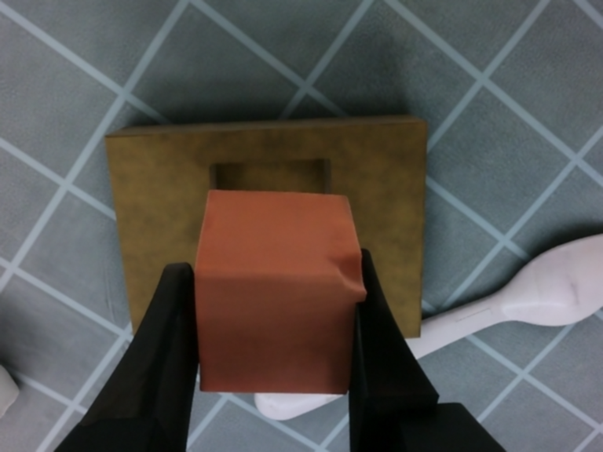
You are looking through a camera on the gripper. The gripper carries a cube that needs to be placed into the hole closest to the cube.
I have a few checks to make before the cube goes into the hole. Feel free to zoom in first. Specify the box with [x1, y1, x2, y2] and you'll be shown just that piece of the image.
[100, 80, 440, 420]
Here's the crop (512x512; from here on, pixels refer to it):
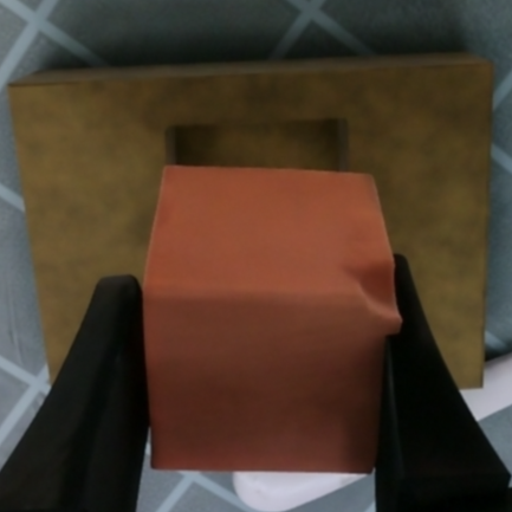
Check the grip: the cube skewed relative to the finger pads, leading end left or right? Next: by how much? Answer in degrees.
0 degrees
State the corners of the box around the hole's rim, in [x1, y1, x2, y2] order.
[159, 117, 351, 298]
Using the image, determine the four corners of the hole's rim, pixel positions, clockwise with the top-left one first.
(159, 126), (348, 117), (351, 287), (175, 298)
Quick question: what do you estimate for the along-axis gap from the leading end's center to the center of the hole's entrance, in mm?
27
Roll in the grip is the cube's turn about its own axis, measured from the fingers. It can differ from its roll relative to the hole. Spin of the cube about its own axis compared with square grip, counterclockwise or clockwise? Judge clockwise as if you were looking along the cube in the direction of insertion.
Clockwise
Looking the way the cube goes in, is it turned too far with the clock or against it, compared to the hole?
With it
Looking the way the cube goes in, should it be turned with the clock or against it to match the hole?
Against it
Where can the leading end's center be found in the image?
(261, 252)
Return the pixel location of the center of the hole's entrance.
(259, 210)
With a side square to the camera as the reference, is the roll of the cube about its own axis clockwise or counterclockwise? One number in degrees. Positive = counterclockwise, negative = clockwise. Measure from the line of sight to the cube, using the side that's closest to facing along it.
-4
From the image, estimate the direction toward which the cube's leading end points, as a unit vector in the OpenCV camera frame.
[-0.05, -0.54, 0.84]
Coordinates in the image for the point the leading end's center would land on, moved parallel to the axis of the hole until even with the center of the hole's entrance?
(259, 210)
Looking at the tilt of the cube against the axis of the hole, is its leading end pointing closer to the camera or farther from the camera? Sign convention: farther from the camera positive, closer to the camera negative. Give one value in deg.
-15
